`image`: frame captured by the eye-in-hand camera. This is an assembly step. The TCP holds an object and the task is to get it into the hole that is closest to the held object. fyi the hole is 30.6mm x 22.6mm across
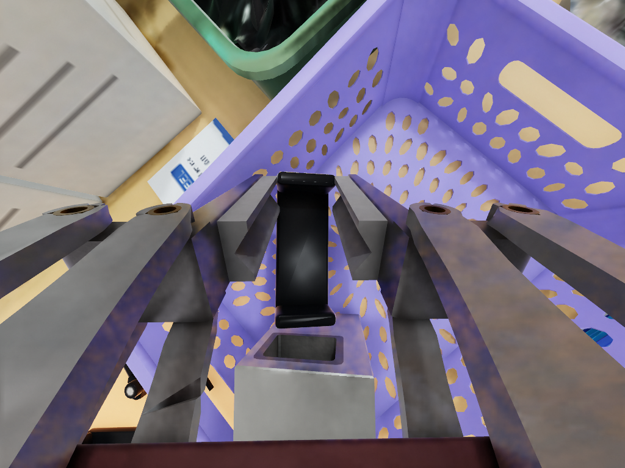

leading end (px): [303, 320]
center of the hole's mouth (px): [302, 346]
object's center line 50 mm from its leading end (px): [304, 226]
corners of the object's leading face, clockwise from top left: [275, 315], [326, 312], [336, 327], [274, 330]
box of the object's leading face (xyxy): [274, 312, 336, 330]
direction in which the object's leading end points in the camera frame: [-0.01, 1.00, -0.05]
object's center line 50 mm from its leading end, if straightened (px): [303, 226]
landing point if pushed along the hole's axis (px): [303, 334]
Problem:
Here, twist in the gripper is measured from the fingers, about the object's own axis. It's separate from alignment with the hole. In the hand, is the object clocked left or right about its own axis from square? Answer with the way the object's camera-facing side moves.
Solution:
right
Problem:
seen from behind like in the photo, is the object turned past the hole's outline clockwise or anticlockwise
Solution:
anticlockwise
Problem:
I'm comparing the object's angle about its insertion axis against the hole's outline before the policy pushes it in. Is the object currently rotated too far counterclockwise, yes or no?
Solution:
Yes.
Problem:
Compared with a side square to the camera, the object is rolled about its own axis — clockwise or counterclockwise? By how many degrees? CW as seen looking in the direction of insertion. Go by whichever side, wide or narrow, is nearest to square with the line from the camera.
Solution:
counterclockwise, 7 deg
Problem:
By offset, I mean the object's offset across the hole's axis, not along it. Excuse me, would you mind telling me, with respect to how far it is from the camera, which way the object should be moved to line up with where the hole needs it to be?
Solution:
Nearer the camera
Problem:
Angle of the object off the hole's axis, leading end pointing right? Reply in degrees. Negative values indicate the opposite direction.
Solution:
-1
